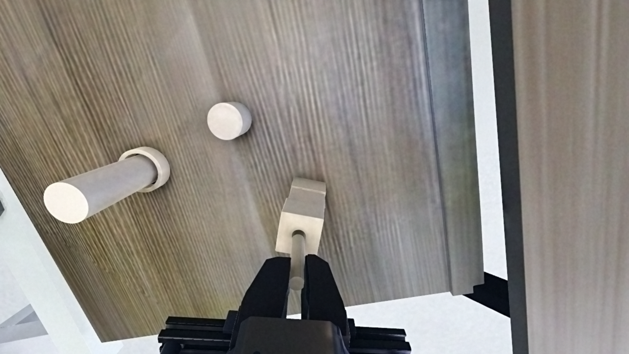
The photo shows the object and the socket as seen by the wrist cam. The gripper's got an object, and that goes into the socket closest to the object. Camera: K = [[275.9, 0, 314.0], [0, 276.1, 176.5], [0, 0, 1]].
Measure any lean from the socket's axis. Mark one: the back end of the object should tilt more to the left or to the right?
left

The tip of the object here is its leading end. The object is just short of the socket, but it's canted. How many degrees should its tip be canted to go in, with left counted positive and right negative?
-4°

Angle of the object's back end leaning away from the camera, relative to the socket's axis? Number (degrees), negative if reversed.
-2

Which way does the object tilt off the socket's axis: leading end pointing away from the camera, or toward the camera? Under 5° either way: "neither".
neither

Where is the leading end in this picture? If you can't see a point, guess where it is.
[297, 239]

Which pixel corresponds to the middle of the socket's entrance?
[298, 236]

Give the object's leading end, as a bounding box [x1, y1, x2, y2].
[291, 234, 304, 245]

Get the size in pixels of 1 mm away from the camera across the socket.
1.3

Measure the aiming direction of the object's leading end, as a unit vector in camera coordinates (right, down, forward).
[-0.04, -0.27, 0.96]

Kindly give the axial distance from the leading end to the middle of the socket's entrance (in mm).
1

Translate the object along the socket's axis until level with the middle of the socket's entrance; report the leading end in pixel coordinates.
[298, 238]
